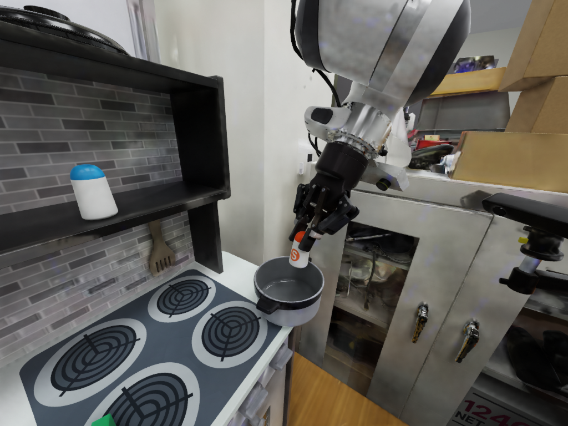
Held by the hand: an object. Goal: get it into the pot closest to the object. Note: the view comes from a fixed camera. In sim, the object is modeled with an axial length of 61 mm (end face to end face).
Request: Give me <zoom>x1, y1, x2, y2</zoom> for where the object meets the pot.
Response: <zoom>210, 210, 350, 350</zoom>
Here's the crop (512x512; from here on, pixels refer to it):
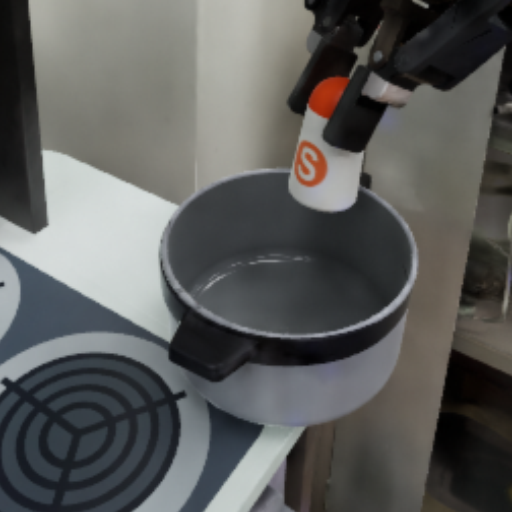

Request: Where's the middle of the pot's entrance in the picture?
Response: [289, 240]

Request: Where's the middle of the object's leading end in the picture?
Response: [321, 194]

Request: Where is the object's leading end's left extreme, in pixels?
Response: [288, 188]

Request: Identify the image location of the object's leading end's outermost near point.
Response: [321, 213]

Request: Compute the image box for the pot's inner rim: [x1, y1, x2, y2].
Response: [167, 171, 412, 333]

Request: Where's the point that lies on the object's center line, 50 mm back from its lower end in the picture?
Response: [340, 101]

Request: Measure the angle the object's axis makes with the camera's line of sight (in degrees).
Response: 59 degrees

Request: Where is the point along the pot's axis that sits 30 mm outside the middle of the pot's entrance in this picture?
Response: [292, 188]

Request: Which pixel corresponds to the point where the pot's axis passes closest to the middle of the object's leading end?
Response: [291, 200]

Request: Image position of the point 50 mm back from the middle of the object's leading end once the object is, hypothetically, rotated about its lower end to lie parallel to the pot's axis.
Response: [327, 103]

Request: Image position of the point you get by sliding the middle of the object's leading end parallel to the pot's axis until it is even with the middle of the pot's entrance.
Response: [318, 234]

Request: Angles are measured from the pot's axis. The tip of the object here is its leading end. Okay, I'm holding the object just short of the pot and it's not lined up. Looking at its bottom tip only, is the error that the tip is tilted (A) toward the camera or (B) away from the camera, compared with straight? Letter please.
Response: A

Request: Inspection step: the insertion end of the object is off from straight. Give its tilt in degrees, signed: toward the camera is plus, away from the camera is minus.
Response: 5°

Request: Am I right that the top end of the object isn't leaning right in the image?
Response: No

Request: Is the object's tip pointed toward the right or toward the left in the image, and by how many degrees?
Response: Toward the left, 7°

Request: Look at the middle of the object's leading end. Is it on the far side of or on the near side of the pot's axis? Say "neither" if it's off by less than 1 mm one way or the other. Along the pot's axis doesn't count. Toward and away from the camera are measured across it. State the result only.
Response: far side

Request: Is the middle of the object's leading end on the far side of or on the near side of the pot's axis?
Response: far side
